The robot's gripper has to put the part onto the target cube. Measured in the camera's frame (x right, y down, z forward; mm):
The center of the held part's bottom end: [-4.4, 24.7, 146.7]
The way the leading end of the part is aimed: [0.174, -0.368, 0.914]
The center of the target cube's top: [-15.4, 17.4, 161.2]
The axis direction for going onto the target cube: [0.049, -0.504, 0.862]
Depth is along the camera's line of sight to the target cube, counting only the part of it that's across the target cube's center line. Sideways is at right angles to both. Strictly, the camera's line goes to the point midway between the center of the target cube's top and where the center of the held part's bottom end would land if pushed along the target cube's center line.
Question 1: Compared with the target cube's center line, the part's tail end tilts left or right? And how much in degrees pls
8.5° left
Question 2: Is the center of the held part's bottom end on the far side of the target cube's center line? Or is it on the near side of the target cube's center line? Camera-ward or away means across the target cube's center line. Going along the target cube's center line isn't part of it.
Near side
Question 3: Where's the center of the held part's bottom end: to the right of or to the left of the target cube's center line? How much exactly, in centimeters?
1.1 cm right
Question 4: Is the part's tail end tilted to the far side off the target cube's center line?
No
